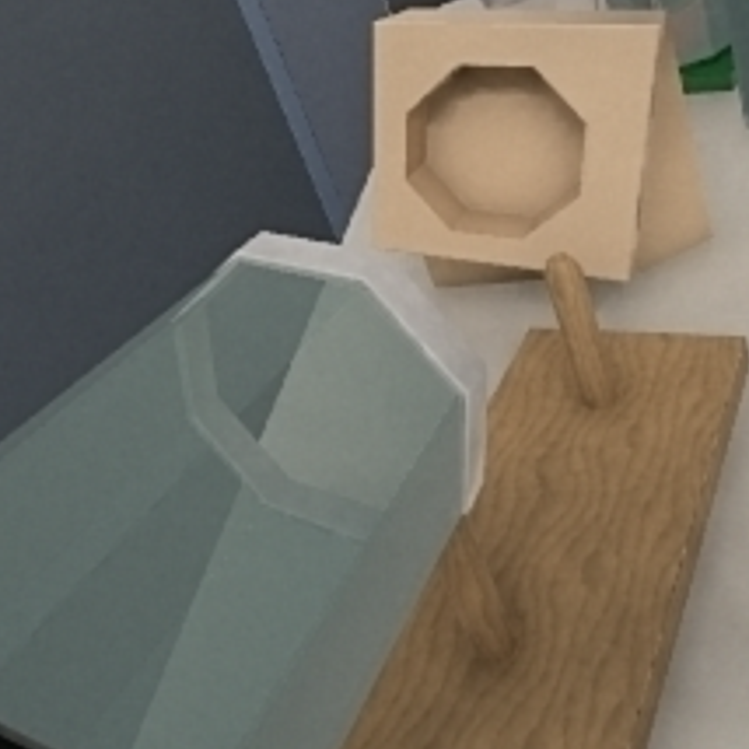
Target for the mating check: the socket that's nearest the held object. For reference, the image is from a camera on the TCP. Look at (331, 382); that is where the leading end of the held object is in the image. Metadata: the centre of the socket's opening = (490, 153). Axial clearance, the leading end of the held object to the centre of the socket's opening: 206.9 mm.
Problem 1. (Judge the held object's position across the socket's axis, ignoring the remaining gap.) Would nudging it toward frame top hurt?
No

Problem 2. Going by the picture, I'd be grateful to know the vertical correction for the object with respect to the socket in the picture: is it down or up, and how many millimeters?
Up, 4.7 mm

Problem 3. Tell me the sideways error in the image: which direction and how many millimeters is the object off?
Right, 6.3 mm

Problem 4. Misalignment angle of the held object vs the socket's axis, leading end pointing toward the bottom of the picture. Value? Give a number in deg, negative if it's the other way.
-6

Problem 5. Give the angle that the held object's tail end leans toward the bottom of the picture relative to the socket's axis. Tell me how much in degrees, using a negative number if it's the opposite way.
6

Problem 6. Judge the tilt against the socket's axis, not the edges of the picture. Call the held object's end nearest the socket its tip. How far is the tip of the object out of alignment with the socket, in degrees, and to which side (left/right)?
5 degrees, right

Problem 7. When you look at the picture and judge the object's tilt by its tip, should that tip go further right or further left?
The tip should go further left.
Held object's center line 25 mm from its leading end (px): (281, 441)
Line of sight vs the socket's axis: 19°
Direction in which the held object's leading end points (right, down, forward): [0.52, -0.41, 0.75]
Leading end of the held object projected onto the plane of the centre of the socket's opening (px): (503, 165)
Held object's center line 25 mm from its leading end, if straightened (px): (289, 435)
